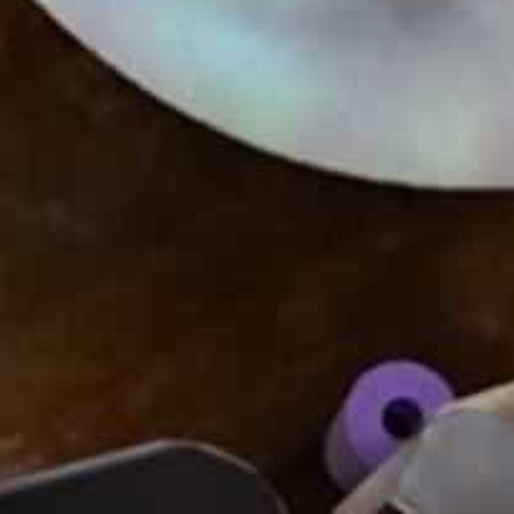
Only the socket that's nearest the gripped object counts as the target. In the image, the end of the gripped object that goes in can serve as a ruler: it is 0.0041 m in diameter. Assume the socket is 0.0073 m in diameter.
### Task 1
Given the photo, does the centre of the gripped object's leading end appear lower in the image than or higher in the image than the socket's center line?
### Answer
Lower
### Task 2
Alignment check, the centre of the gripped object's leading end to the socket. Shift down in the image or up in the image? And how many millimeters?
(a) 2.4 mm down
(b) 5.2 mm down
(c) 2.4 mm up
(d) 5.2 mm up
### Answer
c
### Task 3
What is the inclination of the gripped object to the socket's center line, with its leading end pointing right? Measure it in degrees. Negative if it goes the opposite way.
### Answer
-6
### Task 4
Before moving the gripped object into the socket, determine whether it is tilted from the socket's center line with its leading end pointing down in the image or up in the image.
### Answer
Up
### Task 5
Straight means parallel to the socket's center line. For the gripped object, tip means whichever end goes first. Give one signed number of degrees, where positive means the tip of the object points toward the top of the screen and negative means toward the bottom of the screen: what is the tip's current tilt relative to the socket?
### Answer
5
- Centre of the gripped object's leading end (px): (417, 430)
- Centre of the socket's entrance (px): (402, 418)
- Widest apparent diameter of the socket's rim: 42 px
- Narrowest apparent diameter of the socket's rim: 40 px
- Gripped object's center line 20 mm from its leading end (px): (450, 422)
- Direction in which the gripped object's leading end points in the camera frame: [-0.30, 0.27, 0.92]
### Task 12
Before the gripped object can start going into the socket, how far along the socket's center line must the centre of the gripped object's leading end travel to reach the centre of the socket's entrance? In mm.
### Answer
Unclear from nearly end-on: about 0 to 16 mm. A look from the side would settle it.
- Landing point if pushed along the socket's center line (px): (415, 432)
